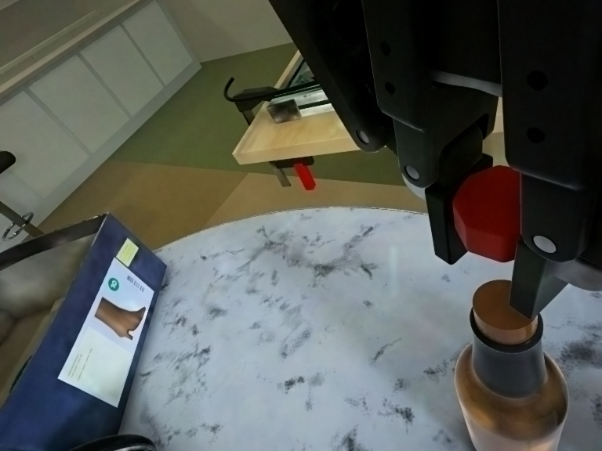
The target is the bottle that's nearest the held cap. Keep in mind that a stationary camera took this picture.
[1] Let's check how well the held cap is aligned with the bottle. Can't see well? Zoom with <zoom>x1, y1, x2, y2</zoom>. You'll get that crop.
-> <zoom>360, 160, 590, 390</zoom>
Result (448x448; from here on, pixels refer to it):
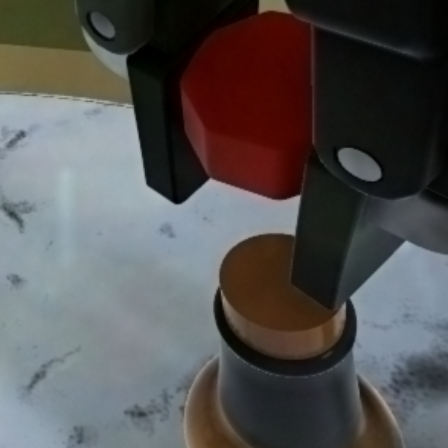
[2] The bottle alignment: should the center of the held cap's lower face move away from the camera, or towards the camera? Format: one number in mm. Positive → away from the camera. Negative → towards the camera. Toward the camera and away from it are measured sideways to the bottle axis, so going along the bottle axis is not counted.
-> -4.3
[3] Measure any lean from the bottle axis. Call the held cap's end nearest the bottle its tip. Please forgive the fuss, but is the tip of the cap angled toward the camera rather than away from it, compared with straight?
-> No
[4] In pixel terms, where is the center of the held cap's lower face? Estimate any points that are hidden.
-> (274, 128)
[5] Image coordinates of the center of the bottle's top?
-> (280, 279)
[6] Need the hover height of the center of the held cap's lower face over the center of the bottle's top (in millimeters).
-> 36.7 mm
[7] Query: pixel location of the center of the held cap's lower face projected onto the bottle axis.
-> (274, 150)
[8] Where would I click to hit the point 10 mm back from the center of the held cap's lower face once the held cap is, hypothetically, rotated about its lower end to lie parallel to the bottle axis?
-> (272, 81)
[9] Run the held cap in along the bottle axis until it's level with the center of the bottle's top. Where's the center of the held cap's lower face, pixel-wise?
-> (280, 259)
